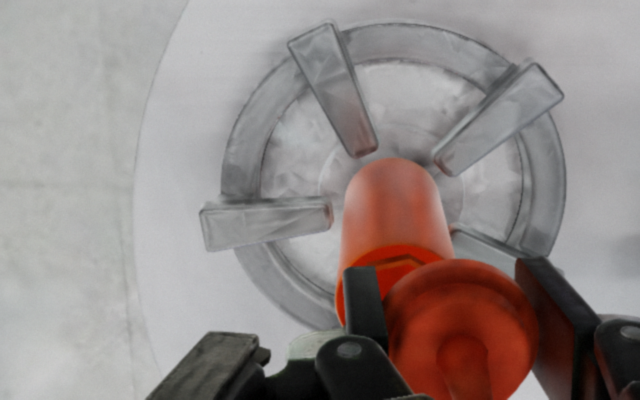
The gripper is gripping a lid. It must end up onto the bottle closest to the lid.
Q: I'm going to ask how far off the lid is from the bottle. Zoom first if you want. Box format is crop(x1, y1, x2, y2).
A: crop(300, 90, 610, 400)
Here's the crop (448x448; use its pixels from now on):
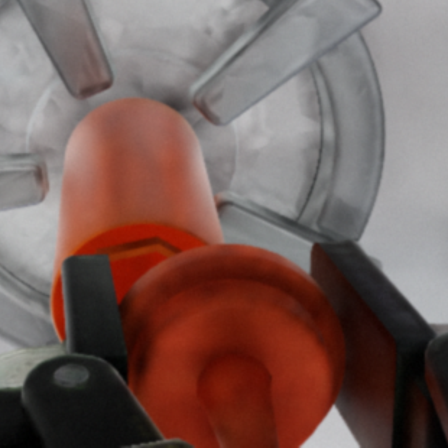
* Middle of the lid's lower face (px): (221, 349)
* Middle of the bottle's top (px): (144, 317)
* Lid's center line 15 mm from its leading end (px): (240, 398)
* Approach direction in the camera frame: [0.05, -0.33, 0.94]
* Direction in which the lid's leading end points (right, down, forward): [0.00, -0.28, 0.96]
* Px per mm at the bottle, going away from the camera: 4.8
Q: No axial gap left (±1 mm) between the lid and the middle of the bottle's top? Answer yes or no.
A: No
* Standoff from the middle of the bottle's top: 31.7 mm
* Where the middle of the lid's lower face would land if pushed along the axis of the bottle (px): (200, 261)
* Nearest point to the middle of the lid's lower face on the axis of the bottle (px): (154, 412)
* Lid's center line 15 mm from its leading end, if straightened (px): (234, 403)
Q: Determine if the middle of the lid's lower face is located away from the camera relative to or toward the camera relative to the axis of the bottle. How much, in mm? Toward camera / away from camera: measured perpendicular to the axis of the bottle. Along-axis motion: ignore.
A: 9.4 mm toward
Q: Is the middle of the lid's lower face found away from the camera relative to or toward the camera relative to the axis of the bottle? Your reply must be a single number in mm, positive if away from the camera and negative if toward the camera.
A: -9.4
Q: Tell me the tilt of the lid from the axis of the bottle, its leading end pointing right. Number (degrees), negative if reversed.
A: -4
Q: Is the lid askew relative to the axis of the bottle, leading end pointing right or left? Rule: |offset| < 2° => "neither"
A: Left
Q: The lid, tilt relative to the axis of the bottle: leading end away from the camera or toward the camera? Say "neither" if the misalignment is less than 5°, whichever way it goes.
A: neither
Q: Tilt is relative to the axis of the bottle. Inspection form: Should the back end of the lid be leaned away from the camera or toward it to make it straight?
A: The back end should be leaned 2° away from the camera.
